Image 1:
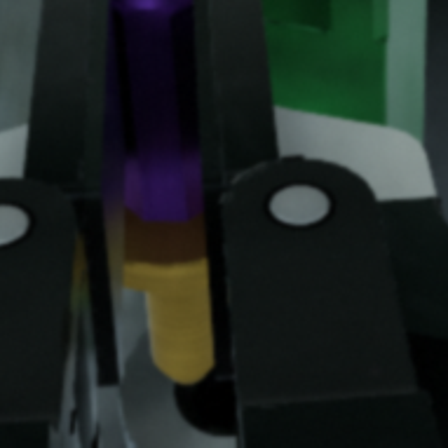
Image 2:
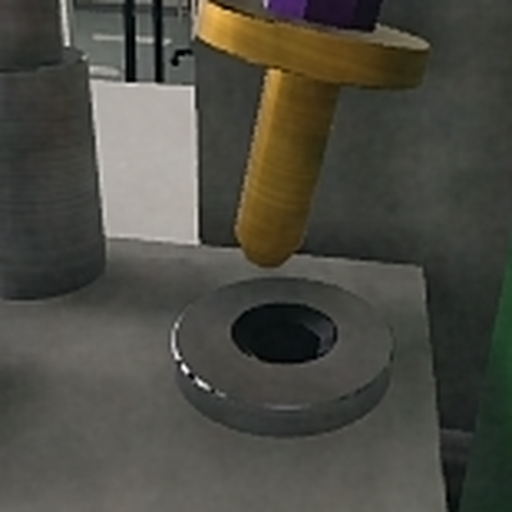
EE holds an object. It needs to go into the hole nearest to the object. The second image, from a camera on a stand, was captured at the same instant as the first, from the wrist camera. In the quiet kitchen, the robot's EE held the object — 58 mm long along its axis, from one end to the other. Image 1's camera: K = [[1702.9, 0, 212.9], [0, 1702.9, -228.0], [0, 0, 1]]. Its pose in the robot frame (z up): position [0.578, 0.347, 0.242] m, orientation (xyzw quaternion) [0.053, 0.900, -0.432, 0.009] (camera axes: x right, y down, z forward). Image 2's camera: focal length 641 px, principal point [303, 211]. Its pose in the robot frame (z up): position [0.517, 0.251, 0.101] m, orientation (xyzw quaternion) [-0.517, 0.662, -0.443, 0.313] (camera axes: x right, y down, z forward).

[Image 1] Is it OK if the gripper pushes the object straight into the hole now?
Not yet. Tilt the object's rear end 10 degrees toward the camera, pivoting on its lower end. Move the object 4.2 mm right and 1.6 mm away from the camera. Then slide it straight in.
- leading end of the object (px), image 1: [187, 368]
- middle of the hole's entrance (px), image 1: [226, 388]
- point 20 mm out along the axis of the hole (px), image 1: [216, 290]
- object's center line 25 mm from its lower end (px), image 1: [172, 206]
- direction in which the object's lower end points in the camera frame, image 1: [0.06, 0.88, 0.48]
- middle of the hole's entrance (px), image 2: [284, 331]
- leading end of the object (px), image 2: [264, 258]
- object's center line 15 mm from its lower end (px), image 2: [291, 138]
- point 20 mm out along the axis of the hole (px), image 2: [290, 172]
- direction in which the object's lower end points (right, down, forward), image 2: [-0.22, 0.90, 0.37]
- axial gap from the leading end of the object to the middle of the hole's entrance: 7.7 mm
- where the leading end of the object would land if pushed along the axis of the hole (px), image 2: [263, 313]
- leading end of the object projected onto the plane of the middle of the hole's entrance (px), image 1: [192, 404]
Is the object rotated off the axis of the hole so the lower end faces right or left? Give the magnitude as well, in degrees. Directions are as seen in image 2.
10 degrees left
